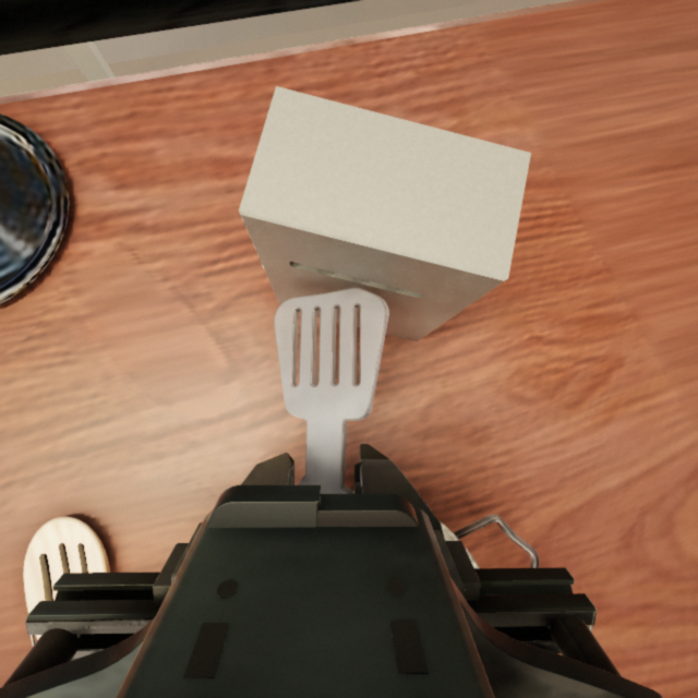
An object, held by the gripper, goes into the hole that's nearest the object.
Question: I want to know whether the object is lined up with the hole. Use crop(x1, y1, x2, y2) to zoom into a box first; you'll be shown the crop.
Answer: crop(110, 160, 470, 520)
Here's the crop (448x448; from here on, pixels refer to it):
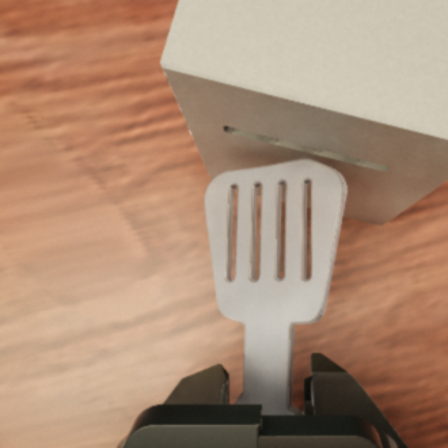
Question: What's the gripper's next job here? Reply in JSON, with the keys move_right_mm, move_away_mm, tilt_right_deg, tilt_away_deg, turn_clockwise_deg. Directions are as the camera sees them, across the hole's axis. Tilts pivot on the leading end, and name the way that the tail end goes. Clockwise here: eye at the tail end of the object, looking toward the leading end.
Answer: {"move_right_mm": 7.3, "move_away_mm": -8.6, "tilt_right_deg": -12, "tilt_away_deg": 0, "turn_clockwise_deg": 26}
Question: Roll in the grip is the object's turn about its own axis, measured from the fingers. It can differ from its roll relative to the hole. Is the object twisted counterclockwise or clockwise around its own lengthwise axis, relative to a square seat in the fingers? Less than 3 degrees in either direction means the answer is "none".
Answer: counterclockwise
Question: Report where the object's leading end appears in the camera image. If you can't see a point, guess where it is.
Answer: [272, 162]
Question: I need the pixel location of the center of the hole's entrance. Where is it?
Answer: [306, 149]
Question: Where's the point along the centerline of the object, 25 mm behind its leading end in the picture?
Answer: [269, 260]
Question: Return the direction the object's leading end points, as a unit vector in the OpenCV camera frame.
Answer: [0.02, -0.99, 0.13]
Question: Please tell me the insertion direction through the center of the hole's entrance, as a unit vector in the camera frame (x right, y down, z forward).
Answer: [0.23, -0.96, 0.15]
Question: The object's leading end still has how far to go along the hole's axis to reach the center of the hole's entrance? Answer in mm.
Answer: 2.8 mm
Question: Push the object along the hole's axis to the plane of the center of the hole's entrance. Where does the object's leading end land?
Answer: [274, 152]
